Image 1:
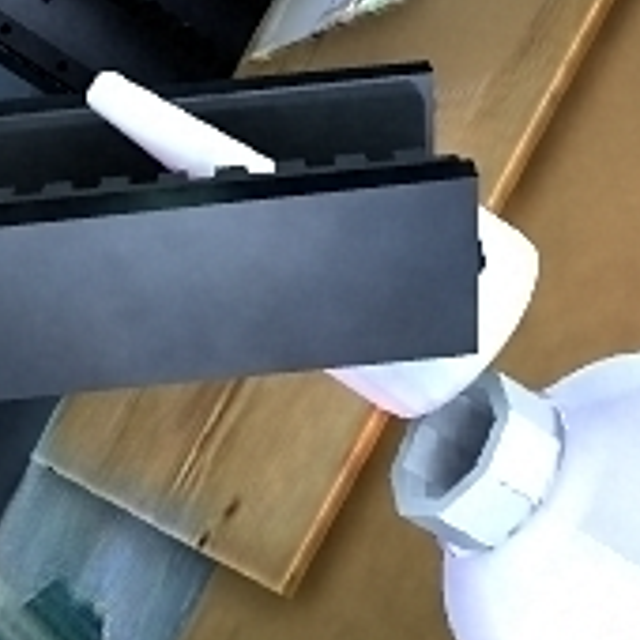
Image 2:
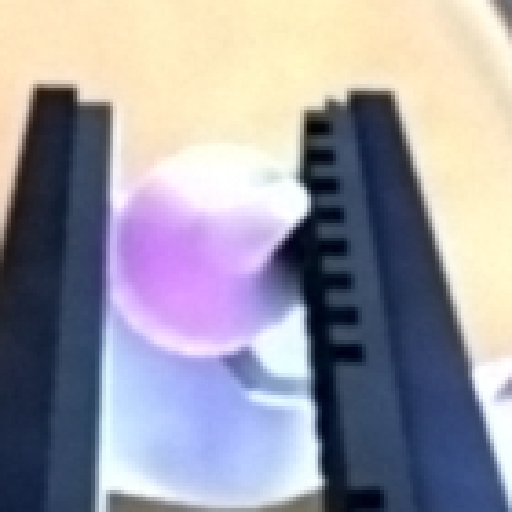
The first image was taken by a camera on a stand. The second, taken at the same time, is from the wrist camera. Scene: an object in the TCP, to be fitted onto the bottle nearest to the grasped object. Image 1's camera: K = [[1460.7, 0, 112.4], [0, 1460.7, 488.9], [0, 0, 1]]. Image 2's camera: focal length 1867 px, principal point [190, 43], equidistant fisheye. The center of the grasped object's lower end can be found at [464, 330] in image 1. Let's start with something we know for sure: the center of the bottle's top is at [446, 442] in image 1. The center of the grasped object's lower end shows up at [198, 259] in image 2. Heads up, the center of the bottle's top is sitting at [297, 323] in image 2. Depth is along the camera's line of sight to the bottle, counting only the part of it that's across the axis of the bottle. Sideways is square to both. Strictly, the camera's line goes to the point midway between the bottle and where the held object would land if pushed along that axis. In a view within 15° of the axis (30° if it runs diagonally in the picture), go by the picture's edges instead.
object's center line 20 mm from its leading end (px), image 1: [263, 194]

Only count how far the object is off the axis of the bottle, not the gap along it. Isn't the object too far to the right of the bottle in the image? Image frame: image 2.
No

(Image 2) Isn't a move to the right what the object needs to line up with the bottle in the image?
Yes
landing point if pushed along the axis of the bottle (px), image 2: [198, 259]
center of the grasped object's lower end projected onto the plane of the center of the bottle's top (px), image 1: [467, 332]

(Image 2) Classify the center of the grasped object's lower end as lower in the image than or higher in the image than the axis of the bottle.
higher

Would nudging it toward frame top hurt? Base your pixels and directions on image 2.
Yes
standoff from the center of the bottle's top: 0 mm
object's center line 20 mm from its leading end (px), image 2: [241, 228]
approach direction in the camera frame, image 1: [0.82, 0.44, 0.36]

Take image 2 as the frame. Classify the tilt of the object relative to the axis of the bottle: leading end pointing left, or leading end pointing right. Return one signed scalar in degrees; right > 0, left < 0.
1

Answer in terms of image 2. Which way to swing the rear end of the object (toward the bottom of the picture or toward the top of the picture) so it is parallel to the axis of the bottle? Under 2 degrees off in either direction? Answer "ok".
ok

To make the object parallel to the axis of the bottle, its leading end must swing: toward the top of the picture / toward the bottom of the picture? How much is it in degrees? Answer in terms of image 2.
1 degree up
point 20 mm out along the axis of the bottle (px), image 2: [356, 305]
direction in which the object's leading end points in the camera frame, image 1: [0.82, 0.46, 0.35]
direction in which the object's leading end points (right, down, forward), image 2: [-0.16, 0.23, 0.96]

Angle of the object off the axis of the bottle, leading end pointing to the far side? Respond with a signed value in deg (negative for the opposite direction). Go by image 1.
0
